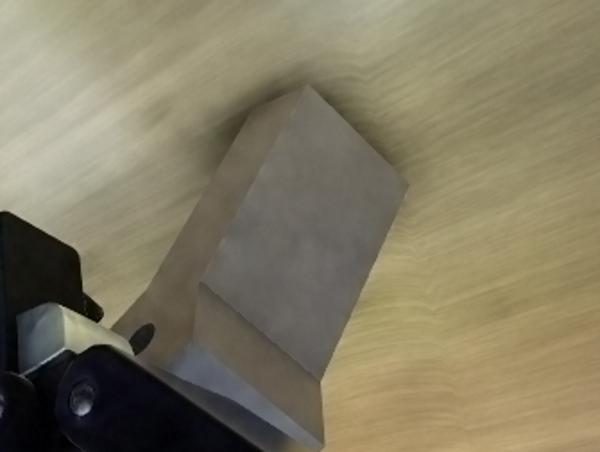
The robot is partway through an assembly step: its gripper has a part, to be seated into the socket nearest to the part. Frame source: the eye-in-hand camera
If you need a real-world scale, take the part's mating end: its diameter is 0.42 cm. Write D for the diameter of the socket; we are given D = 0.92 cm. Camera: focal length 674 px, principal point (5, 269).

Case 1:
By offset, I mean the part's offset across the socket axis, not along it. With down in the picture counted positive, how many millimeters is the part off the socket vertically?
1.8 mm

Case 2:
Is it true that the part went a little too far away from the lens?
No

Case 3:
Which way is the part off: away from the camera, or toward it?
toward

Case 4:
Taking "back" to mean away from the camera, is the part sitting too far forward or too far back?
too far forward
